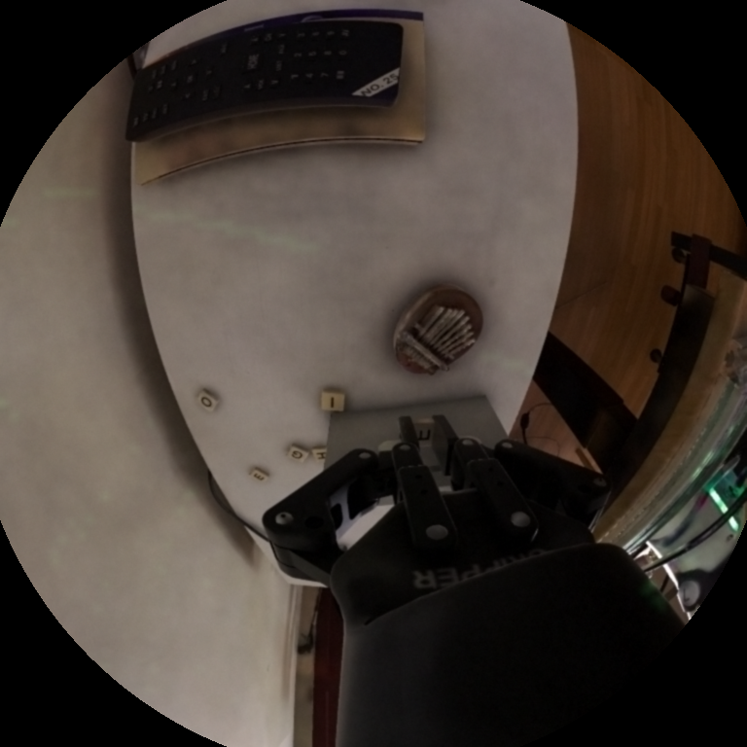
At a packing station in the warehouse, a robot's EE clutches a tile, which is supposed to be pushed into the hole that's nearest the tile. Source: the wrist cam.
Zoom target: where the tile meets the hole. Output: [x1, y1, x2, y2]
[370, 410, 470, 510]
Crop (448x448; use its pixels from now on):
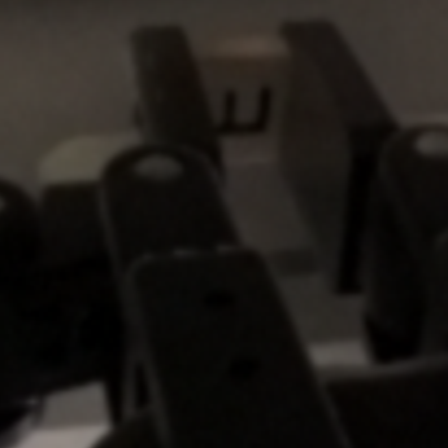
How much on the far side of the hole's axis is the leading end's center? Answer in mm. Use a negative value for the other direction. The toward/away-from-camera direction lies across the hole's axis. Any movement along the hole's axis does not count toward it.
0.1
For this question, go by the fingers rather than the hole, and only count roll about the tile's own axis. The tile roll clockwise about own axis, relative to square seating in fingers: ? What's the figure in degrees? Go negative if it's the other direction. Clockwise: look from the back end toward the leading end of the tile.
0
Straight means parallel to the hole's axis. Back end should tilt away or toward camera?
toward
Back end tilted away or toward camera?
away
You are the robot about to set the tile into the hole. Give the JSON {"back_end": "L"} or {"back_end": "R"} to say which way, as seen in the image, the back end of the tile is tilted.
{"back_end": "R"}
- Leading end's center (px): (220, 156)
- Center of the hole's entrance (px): (294, 262)
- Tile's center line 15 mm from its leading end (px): (228, 72)
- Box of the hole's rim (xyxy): [229, 240, 359, 284]
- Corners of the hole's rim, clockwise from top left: (229, 258), (352, 240), (359, 266), (234, 284)
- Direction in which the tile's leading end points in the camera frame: [0.02, 0.90, 0.44]
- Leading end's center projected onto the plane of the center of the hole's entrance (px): (221, 261)
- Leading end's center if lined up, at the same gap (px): (300, 157)
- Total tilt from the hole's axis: 8 degrees
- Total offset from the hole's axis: 11.3 mm
